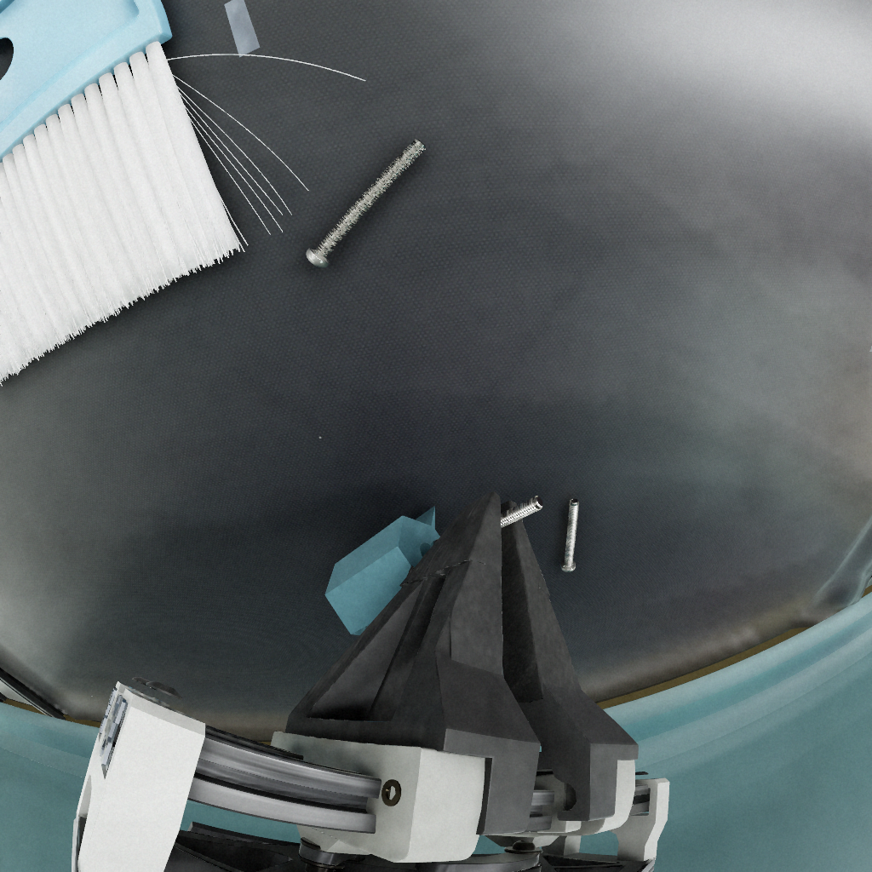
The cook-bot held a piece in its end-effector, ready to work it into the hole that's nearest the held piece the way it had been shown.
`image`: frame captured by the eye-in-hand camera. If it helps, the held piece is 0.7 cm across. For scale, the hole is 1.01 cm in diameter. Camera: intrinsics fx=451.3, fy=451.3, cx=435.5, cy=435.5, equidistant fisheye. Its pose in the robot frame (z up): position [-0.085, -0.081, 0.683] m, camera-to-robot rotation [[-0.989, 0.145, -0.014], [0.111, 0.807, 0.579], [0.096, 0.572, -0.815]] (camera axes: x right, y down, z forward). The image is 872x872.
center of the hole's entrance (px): (430, 555)
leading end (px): (435, 551)
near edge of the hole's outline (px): (424, 559)
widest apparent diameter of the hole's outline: 30 px
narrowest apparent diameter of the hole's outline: 14 px
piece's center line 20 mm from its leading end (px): (480, 530)
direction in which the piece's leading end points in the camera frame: [-0.66, 0.47, 0.59]
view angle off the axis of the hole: 61°
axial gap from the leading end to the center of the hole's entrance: 3 mm
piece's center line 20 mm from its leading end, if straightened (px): (483, 519)
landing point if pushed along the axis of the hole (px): (429, 555)

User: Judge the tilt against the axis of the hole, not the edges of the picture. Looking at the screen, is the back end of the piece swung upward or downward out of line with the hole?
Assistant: downward

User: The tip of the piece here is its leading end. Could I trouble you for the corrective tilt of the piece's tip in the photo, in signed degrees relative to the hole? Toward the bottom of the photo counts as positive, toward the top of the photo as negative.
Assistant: +6°

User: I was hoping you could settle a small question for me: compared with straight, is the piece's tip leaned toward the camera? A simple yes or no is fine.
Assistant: No

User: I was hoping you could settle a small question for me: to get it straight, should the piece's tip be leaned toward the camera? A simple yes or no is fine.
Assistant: Yes

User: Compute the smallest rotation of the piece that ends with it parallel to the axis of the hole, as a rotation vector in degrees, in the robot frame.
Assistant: [9, -13, -6]

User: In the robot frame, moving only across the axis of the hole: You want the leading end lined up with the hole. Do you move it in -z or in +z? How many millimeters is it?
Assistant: 0 mm

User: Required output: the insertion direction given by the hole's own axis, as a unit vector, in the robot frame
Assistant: [0.81, 0.58, 0.00]
